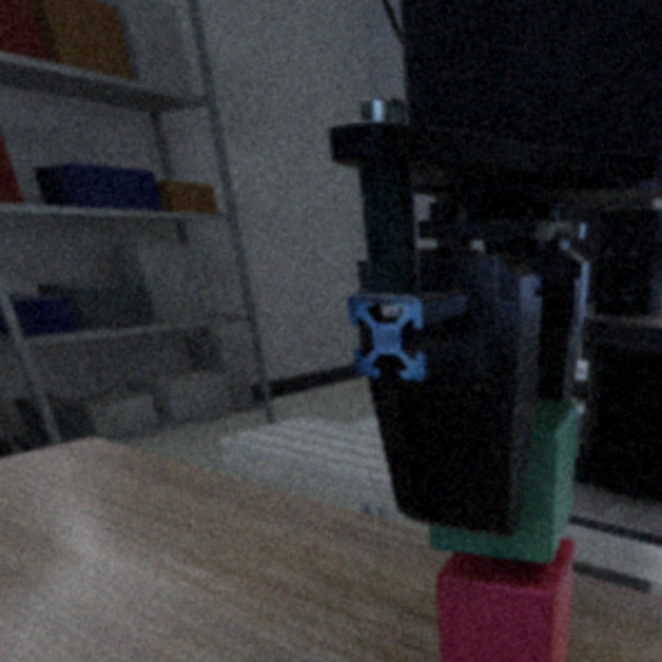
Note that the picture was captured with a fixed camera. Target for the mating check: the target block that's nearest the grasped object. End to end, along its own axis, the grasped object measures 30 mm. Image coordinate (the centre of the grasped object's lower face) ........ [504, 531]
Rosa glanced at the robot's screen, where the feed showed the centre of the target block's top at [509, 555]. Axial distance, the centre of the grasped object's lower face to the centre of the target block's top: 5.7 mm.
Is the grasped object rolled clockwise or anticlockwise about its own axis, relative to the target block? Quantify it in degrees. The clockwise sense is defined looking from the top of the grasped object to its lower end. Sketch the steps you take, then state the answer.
Across its lower end, its midline runs from [449, 524] to [562, 537]
Matched to the target block, that would run from [449, 524] to [562, 538]
So it's rolled about 1° anticlockwise
=> 1° anticlockwise
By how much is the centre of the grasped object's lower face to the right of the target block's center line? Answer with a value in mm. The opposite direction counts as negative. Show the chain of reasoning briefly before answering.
Lower end at [504, 531], target block at [509, 555]
Gap along the axis ≈ 5.7 mm
Pushed straight on, it lands at [504, 551]
Its miss has a component of 4.9 px to the left
Scale that way ≈ 3.94 px/mm
Offset = 4.9 / 3.94 = 1.2 mm
=> -1.2
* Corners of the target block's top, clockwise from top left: [471, 524], [575, 537], [555, 592], [433, 574]
